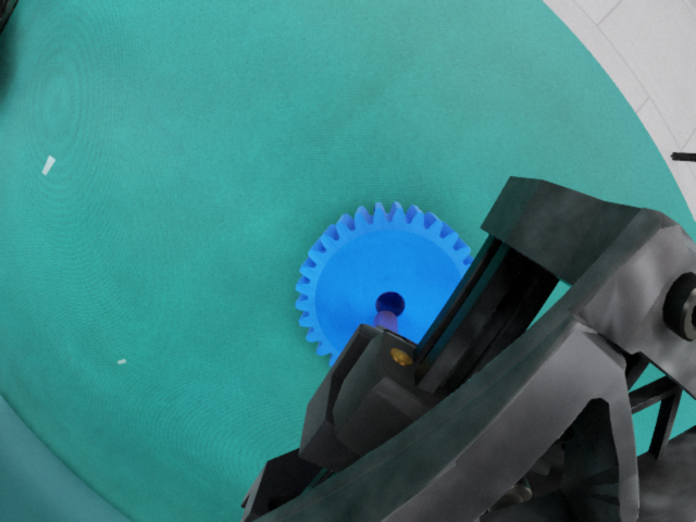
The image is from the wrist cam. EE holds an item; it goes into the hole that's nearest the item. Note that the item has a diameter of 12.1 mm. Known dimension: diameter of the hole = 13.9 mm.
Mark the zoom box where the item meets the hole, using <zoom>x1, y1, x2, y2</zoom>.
<zoom>310, 280, 420, 390</zoom>
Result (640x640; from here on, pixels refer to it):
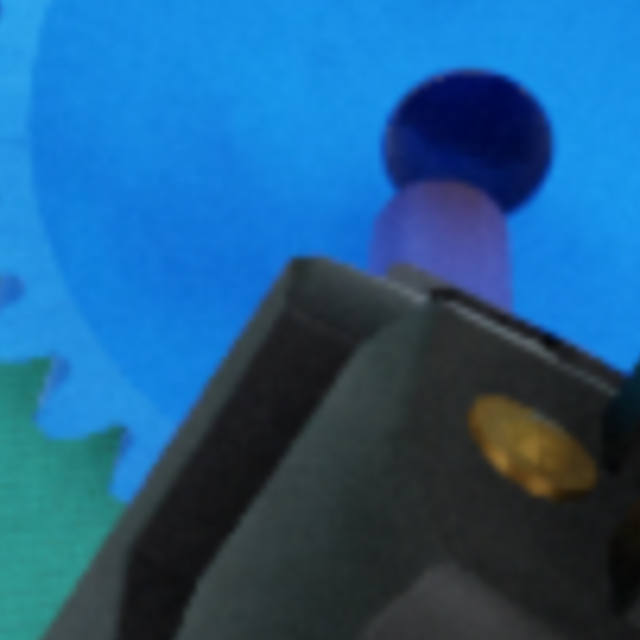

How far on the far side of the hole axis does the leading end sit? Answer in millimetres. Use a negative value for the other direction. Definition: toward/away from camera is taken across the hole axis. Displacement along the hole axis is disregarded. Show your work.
Leading end at [440, 241], hole at [468, 149]
Gap along the axis ≈ 1.7 mm
Pushed straight in, it lands at [440, 232]
Its miss has a component of 82.1 px away from the camera
Scale that way ≈ 10.43 px/mm
Offset = 82.1 / 10.43 = 7.9 mm
=> 7.9

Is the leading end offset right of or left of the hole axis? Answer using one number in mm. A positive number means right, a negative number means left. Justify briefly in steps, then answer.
Leading end at [440, 241], hole at [468, 149]
Gap along the axis ≈ 1.7 mm
Pushed straight in, it lands at [440, 232]
Its miss has a component of 32.0 px left
Scale that way ≈ 11.48 px/mm
Offset = 32.0 / 11.48 = 2.8 mm
=> -2.8

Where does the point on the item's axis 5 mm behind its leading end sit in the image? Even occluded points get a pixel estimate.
[439, 264]

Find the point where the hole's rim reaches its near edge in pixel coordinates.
[464, 74]

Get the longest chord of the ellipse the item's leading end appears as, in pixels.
139

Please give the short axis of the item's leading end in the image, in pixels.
124

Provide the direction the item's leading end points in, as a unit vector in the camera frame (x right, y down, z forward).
[0.11, -0.25, 0.96]

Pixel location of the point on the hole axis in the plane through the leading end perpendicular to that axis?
[468, 156]

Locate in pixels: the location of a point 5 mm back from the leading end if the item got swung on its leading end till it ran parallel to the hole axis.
[441, 265]
